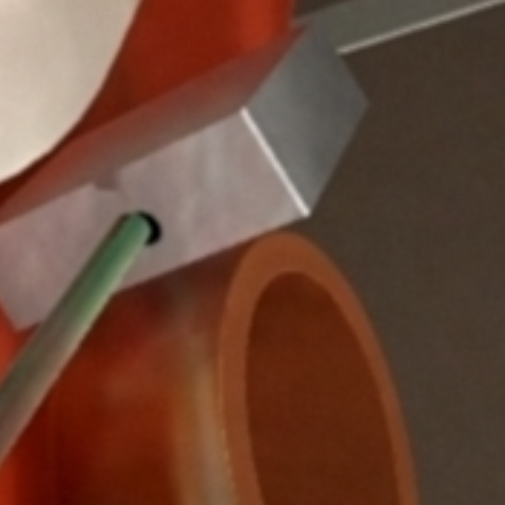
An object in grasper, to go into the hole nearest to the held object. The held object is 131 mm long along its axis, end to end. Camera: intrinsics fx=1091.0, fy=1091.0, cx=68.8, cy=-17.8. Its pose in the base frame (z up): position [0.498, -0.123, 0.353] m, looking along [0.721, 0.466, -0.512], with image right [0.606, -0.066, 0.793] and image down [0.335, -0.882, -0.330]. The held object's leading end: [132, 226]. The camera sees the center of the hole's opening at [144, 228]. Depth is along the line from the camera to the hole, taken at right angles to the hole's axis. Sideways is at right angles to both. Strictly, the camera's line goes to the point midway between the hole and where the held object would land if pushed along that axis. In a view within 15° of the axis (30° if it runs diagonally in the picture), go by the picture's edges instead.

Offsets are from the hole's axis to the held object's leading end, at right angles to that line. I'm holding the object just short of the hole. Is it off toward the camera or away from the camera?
It's off toward the camera.

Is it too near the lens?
Yes

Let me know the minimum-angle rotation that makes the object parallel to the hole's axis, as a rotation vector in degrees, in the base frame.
[0, 0, -3]

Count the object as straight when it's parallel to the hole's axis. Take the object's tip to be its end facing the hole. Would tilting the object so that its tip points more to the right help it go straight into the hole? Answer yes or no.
yes

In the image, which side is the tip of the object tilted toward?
Left

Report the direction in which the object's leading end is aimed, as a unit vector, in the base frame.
[0.75, 0.66, -0.01]

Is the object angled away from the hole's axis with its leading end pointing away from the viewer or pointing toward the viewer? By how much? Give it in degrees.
1 degree toward

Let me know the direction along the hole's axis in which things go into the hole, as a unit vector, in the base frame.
[0.79, 0.62, 0.00]

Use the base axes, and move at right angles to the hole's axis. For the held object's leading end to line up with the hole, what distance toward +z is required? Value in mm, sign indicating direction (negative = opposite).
-2.5
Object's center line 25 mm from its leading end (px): [80, 302]
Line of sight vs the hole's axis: 37 degrees
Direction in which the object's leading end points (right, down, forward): [0.40, -0.33, 0.85]
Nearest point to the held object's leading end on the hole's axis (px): [129, 246]
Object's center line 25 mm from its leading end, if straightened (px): [76, 295]
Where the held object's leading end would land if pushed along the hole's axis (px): [146, 209]
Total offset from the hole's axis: 4.4 mm
